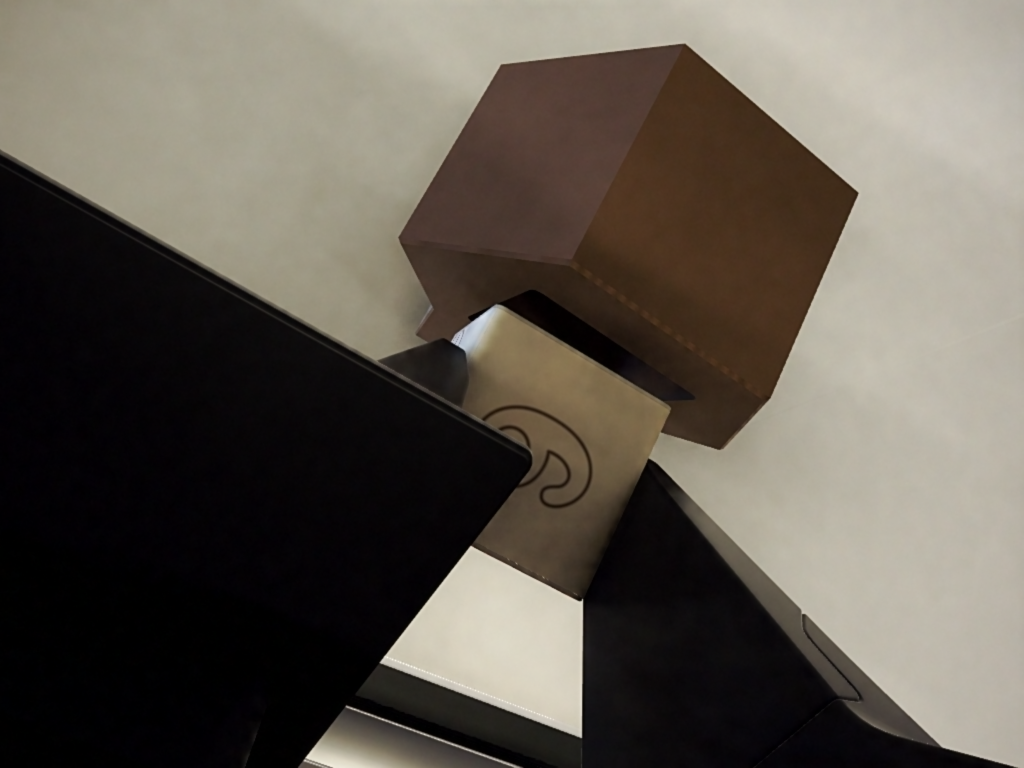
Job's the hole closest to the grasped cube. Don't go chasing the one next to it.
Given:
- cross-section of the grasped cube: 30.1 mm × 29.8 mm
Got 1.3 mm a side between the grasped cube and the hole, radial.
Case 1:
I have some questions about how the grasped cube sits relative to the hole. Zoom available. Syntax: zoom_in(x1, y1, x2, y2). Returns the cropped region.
zoom_in(420, 40, 950, 570)
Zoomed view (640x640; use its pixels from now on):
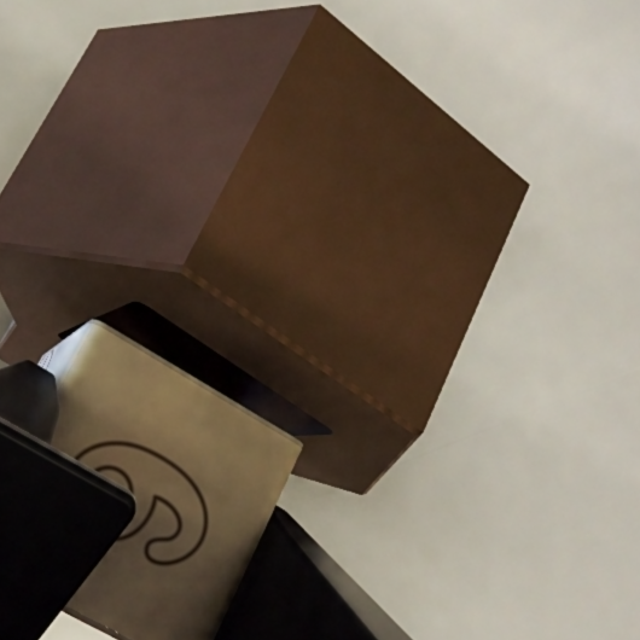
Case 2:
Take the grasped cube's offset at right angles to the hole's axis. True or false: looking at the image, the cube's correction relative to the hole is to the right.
True
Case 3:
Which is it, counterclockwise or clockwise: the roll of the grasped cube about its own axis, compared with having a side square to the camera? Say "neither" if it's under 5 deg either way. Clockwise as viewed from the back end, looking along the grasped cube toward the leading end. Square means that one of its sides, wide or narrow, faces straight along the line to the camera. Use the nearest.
clockwise
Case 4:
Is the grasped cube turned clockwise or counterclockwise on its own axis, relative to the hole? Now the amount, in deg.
6 deg counterclockwise
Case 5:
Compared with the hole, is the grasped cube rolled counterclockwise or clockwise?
counterclockwise
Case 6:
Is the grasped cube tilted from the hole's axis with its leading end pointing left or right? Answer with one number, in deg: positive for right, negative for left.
0
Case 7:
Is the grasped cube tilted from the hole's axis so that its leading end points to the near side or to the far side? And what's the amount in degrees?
1 deg to the near side
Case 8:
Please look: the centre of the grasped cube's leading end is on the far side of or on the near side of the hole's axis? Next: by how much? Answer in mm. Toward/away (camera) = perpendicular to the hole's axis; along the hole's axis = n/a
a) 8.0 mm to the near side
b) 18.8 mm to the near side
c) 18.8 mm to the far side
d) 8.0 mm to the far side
a
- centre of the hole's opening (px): (184, 380)
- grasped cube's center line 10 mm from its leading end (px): (127, 462)
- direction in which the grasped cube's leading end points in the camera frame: [0.45, -0.87, 0.20]
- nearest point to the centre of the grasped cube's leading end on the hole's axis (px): (167, 415)
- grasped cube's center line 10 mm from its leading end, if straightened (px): (127, 462)
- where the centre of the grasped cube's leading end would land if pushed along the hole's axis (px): (180, 358)
